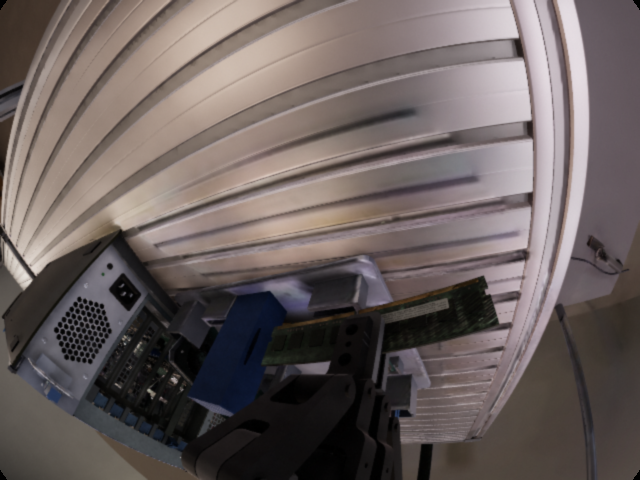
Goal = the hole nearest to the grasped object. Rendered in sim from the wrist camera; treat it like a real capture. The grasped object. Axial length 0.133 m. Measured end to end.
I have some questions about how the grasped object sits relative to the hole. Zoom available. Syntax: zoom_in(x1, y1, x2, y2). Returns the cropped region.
zoom_in(200, 200, 470, 470)
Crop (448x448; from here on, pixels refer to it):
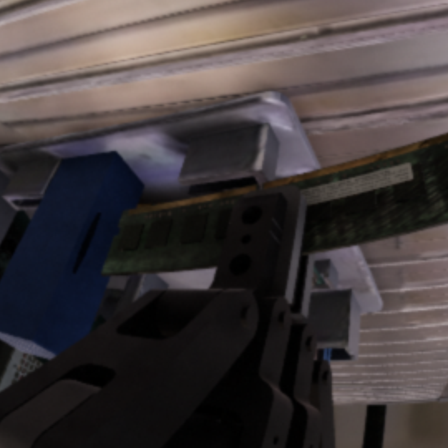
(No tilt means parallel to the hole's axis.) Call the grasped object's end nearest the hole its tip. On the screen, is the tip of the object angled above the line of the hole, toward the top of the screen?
No
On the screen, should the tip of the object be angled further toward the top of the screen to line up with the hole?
Yes
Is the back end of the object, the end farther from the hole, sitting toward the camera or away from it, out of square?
Toward the camera
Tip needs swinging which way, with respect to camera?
Toward the camera.
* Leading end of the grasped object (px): (113,242)
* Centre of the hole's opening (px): (87,241)
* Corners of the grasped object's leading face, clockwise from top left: (123,210), (125,212), (103,276), (100,274)
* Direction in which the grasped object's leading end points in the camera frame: [-0.85, 0.31, 0.43]
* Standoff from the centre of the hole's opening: 14 mm
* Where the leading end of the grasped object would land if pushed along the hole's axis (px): (87,242)
